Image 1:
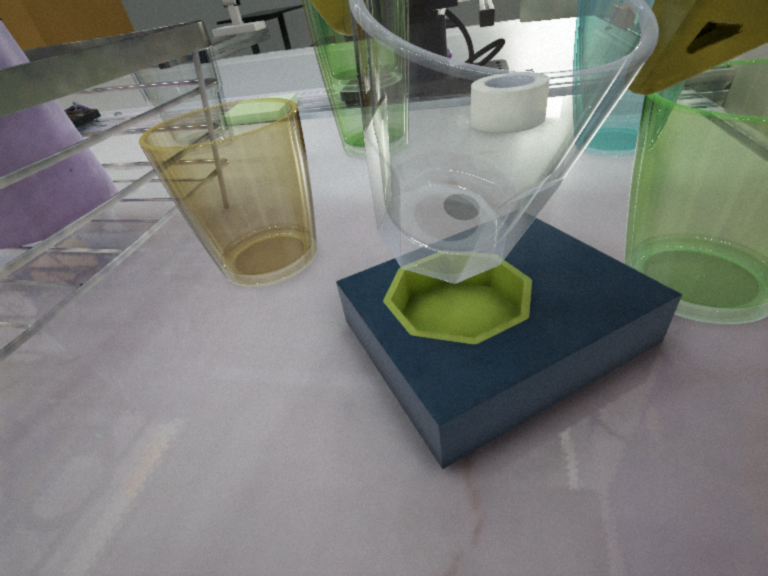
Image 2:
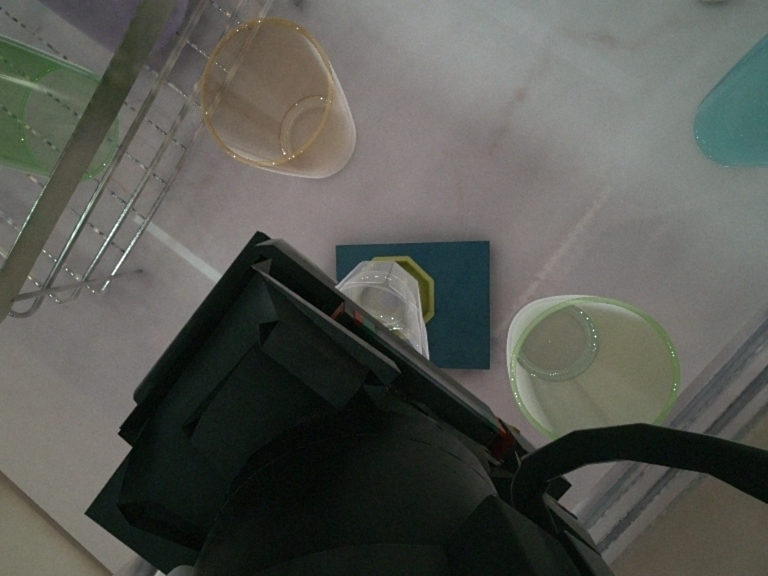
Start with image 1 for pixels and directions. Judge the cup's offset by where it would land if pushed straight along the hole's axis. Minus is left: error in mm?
-4 mm
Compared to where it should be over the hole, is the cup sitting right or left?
left
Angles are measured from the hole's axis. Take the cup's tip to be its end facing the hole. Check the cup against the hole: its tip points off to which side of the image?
Left
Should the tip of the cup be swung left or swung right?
It should be swung right.
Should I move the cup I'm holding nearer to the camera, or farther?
I should move it nearer.
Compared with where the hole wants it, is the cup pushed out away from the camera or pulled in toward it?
Pushed out
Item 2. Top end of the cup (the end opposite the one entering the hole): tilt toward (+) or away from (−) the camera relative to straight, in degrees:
17°
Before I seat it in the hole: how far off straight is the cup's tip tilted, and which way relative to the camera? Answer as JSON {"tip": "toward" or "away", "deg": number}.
{"tip": "away", "deg": 17}
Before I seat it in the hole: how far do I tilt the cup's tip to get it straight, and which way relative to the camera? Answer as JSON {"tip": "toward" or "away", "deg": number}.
{"tip": "toward", "deg": 17}
